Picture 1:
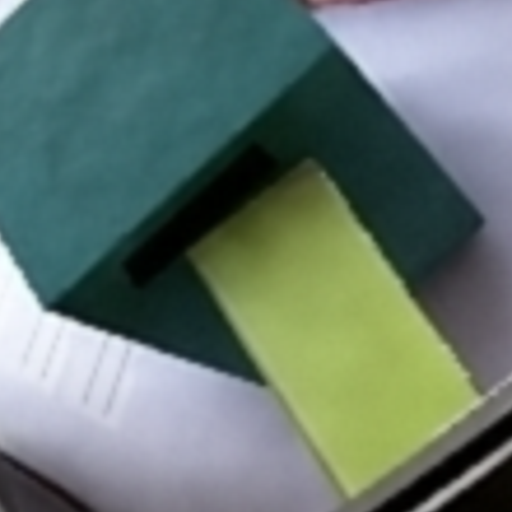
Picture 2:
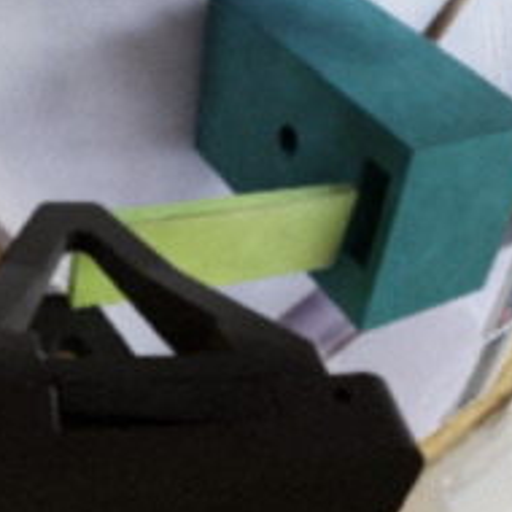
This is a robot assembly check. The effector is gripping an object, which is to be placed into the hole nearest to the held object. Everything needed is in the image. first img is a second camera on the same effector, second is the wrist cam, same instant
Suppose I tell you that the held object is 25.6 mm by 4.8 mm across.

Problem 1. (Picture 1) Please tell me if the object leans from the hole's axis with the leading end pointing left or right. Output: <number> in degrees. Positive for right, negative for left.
4
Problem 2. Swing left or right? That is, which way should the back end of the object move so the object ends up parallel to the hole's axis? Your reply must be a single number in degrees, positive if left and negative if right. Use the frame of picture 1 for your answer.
-4
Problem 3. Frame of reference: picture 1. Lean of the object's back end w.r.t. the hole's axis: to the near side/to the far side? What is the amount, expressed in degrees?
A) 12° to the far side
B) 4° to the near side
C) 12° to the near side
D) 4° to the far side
D
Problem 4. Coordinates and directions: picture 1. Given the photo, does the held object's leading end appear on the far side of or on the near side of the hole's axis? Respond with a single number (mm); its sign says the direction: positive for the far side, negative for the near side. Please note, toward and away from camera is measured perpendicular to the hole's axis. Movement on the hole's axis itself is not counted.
5
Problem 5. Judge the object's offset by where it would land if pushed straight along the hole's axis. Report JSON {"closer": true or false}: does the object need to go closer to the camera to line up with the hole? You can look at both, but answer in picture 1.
{"closer": true}
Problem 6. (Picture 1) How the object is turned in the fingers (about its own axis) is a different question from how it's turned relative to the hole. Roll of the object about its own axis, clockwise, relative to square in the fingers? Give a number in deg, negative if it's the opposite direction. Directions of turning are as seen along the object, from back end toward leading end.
1
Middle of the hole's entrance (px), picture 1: (195, 218)
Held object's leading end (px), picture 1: (252, 208)
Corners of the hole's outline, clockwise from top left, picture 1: (108, 275), (254, 141), (281, 163), (141, 290)
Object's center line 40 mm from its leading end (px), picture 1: (387, 411)
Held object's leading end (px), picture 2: (340, 225)
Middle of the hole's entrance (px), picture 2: (365, 214)
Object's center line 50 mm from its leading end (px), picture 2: (174, 249)
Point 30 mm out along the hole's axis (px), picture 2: (270, 239)
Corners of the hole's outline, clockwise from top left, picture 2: (366, 154), (391, 176), (364, 271), (342, 248)
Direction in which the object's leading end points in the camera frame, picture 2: [0.87, -0.13, 0.48]
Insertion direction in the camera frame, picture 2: [0.85, -0.22, 0.47]
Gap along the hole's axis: 2 mm
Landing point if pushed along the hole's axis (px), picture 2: (346, 223)
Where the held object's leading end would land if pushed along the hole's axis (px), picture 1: (245, 198)
